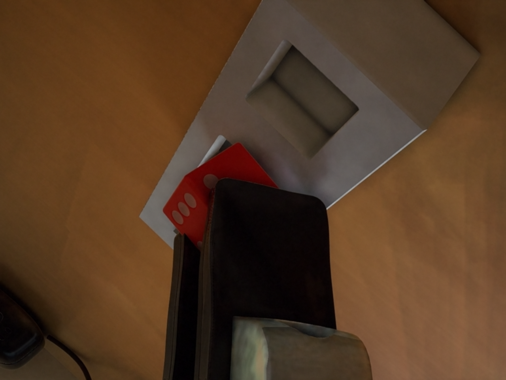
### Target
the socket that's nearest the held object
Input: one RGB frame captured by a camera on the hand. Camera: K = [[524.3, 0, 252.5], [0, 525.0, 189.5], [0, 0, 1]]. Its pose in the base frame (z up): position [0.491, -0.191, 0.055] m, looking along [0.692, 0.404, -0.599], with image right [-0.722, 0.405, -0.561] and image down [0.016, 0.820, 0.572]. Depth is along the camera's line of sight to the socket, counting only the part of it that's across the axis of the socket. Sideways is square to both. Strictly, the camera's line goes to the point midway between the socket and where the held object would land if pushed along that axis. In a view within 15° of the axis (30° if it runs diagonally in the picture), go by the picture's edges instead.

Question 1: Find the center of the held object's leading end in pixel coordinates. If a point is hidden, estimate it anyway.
(249,186)

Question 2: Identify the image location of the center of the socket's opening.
(234,180)

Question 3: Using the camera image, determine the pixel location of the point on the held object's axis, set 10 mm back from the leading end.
(214,211)

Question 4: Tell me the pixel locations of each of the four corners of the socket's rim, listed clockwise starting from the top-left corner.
(220,133), (279,190), (247,223), (194,172)

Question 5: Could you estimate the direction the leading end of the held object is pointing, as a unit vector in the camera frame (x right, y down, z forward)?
[0.64, -0.48, 0.60]

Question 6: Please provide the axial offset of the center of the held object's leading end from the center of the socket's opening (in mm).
3.6 mm

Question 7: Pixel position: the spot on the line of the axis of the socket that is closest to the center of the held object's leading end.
(224,190)

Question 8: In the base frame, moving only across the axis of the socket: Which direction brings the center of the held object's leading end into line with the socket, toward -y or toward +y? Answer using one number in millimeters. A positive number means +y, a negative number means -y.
+0.8

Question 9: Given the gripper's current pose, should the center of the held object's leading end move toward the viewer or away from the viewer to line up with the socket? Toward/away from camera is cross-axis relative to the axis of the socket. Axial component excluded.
away

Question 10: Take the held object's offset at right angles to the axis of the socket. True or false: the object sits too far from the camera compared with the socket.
False

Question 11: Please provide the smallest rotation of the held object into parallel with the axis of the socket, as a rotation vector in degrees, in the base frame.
[-6, -3, 0]

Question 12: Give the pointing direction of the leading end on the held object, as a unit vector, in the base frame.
[-0.06, 0.11, -0.99]

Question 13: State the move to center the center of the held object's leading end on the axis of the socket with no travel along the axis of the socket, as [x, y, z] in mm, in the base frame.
[7.7, 0.8, 0.0]

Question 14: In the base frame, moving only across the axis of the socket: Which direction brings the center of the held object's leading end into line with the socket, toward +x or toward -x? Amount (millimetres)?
+x, 7.7 mm
